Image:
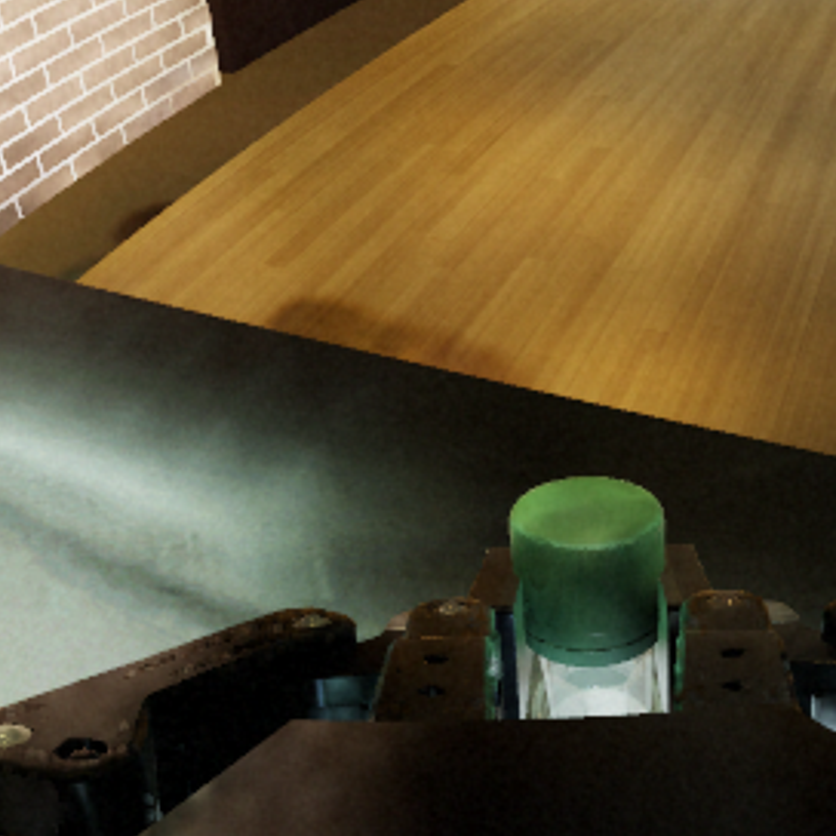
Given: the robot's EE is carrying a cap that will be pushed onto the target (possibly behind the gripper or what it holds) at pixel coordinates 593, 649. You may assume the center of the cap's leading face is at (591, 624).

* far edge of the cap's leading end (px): (589, 584)
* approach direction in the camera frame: [-0.01, 0.77, 0.64]
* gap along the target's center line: 5.5 mm
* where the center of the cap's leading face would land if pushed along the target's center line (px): (592, 641)
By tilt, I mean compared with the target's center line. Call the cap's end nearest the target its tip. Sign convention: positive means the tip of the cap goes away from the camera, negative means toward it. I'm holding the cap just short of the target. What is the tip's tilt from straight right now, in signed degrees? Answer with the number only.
-19
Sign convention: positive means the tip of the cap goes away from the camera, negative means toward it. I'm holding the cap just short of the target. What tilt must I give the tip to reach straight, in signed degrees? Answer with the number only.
19
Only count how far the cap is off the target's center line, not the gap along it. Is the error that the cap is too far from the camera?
Yes
